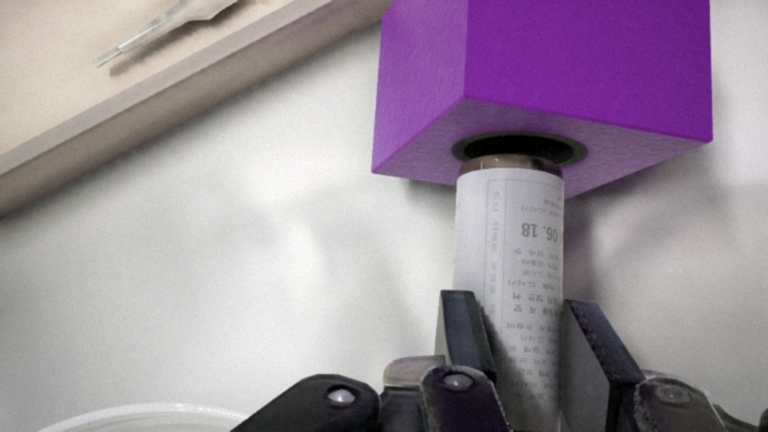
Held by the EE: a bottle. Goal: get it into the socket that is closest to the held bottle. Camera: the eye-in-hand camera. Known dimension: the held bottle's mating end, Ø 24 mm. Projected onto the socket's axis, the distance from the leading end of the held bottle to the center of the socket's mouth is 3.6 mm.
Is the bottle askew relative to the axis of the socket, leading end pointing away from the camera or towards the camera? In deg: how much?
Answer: Away, 1°

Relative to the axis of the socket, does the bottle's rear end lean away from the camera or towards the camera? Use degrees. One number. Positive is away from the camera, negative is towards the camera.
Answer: -1

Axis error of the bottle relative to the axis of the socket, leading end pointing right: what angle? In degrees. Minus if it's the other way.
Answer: 0
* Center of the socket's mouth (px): (518, 152)
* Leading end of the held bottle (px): (510, 167)
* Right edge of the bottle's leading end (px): (562, 168)
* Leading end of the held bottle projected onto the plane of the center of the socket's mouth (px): (510, 152)
